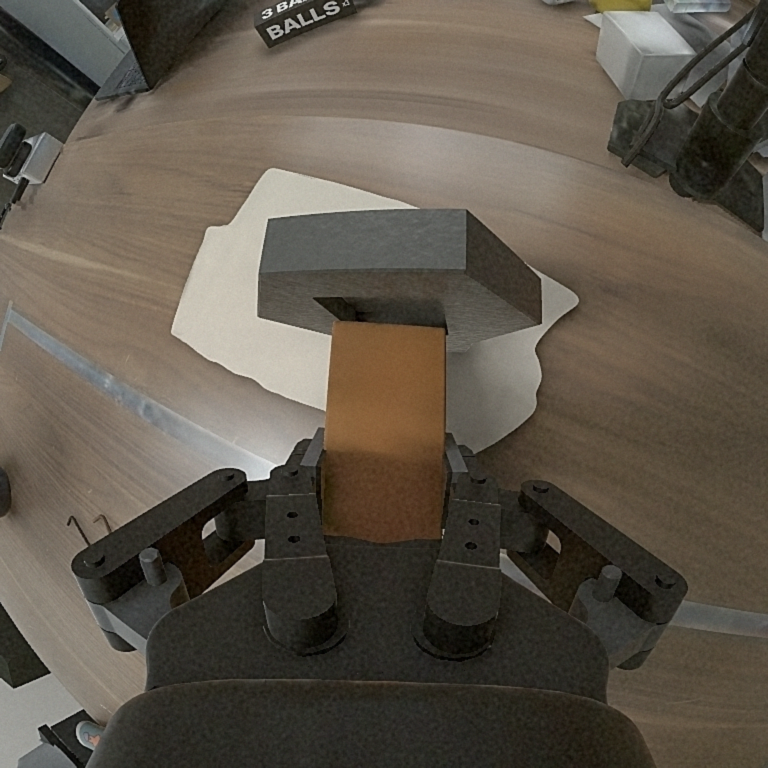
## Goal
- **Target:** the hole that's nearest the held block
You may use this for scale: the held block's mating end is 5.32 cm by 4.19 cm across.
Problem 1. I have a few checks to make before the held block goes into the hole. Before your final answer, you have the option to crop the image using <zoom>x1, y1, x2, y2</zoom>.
<zoom>160, 270, 570, 680</zoom>
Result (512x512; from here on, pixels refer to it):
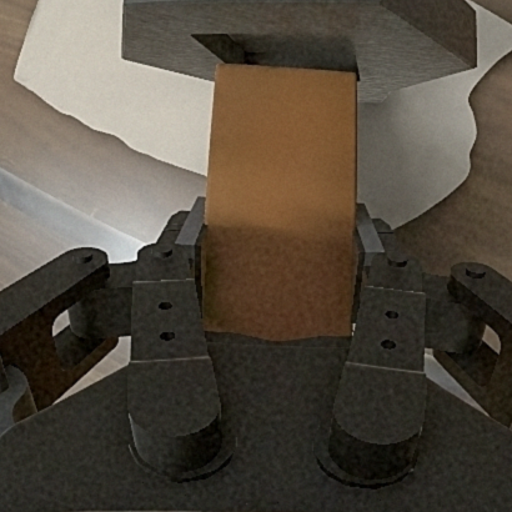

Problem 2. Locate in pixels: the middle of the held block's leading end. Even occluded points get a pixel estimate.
[285, 94]

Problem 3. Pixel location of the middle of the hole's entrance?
[286, 60]

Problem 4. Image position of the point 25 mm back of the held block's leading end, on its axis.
[280, 166]

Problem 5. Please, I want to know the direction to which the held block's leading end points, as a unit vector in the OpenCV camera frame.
[0.07, -0.97, 0.24]

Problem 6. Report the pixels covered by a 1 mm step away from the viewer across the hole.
0.8

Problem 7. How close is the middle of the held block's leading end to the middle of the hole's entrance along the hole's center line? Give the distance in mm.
8 mm

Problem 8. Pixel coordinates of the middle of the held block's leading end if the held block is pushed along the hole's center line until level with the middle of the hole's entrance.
[286, 72]

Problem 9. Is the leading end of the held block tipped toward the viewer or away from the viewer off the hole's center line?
Away

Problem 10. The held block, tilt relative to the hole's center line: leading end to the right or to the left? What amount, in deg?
0°

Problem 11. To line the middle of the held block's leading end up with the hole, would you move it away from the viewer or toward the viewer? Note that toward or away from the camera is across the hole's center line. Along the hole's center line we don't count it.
Toward

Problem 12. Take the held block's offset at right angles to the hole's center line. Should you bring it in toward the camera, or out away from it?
In toward the camera

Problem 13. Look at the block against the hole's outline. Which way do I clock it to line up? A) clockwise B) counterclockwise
B

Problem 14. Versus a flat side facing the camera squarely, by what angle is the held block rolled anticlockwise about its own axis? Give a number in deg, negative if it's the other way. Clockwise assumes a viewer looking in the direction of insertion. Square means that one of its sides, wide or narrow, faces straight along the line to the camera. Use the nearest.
0
